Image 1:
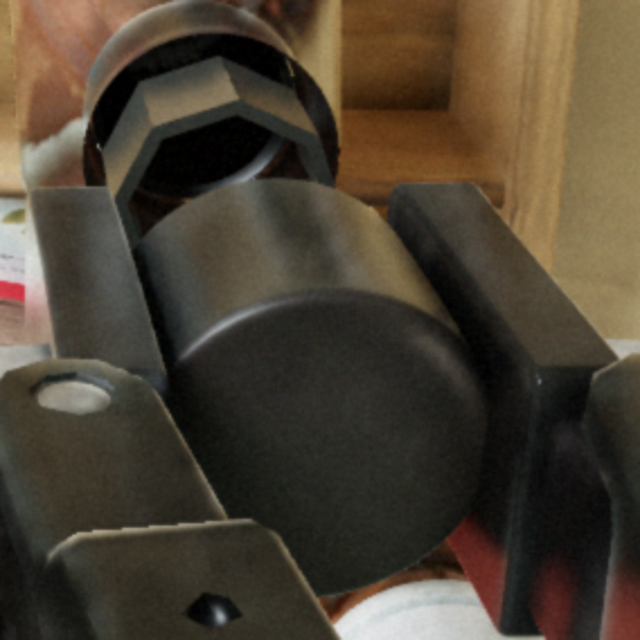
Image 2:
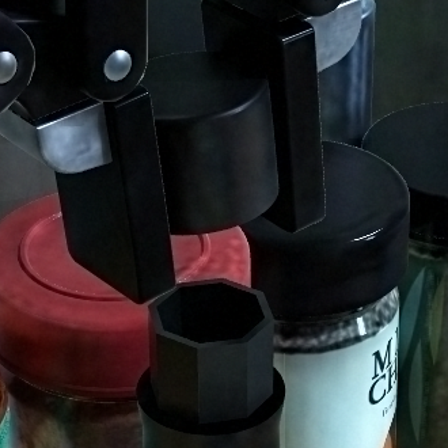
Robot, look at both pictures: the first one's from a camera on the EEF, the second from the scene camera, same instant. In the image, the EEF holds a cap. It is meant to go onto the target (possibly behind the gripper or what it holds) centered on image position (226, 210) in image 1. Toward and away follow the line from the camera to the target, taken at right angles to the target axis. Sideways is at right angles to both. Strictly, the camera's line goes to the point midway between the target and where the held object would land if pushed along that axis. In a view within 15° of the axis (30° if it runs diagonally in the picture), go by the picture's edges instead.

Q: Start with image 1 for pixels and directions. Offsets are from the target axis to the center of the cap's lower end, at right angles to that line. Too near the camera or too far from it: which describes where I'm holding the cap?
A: Too far from it.
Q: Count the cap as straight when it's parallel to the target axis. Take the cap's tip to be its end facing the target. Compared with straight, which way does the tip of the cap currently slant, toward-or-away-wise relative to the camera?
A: Toward the camera
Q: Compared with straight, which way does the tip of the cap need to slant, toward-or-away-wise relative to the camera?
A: Away from the camera
